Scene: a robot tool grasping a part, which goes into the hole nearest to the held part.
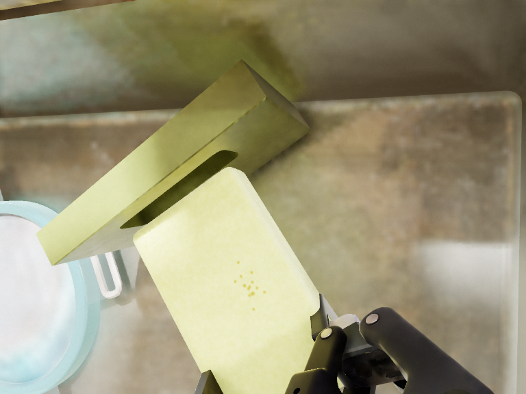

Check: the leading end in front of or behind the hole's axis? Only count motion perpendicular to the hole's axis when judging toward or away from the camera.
behind
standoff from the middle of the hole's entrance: 5 mm
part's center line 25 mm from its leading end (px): x=208, y=241
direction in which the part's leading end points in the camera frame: [-0.52, -0.83, 0.21]
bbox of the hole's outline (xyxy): [115, 148, 241, 230]
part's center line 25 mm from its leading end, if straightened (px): x=209, y=241

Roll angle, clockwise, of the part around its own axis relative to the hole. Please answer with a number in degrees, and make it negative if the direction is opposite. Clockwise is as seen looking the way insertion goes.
+4

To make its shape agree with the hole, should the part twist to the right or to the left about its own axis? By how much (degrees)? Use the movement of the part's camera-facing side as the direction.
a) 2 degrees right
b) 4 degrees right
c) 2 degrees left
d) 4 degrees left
d
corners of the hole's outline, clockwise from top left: x=115, y=230, x=220, y=148, x=241, y=153, x=146, y=224

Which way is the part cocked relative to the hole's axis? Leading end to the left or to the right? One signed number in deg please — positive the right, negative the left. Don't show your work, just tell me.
+1
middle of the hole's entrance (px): x=179, y=191
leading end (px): x=185, y=201

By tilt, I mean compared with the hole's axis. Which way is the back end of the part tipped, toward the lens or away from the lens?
Toward the lens

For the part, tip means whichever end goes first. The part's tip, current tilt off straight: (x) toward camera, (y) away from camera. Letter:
y
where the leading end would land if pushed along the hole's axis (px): x=181, y=194
